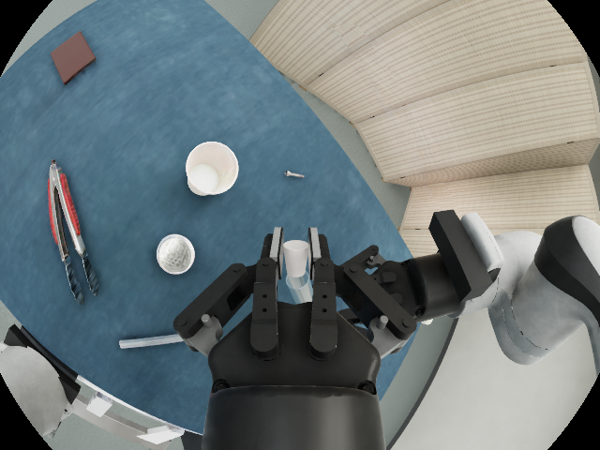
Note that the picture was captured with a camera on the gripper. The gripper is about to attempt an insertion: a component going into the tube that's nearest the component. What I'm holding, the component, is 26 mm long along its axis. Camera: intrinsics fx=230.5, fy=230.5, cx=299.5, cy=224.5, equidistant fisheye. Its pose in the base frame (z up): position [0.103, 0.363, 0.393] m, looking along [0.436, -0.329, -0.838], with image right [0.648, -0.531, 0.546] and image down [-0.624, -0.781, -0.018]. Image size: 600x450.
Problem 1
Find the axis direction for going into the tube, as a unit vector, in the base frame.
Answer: [0.00, -0.85, -0.53]

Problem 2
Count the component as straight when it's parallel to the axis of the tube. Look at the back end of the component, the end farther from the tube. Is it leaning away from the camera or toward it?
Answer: Away

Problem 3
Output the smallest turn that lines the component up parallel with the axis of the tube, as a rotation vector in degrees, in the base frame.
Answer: [12, -15, 24]

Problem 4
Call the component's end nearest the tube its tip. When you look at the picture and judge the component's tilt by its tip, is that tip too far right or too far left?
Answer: The tip is too far left.

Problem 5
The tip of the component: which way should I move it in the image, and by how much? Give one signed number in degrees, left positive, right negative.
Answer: -17.0°

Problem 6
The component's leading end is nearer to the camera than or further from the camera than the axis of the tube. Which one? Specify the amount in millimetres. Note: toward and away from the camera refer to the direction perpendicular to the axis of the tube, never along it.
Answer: 0 mm

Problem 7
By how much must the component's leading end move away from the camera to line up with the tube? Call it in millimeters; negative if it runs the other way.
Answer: 0

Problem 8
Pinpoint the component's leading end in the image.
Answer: (296, 273)

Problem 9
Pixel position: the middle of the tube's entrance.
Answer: (297, 278)

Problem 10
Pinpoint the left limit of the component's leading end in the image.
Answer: (286, 273)

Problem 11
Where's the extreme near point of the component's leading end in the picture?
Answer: (298, 277)

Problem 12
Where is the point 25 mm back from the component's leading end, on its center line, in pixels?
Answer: (296, 245)

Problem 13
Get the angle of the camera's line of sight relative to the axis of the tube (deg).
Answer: 31.4°

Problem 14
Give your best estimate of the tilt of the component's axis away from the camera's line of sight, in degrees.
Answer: 60.6°

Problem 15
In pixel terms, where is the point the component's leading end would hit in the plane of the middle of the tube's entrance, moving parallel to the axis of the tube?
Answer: (297, 278)
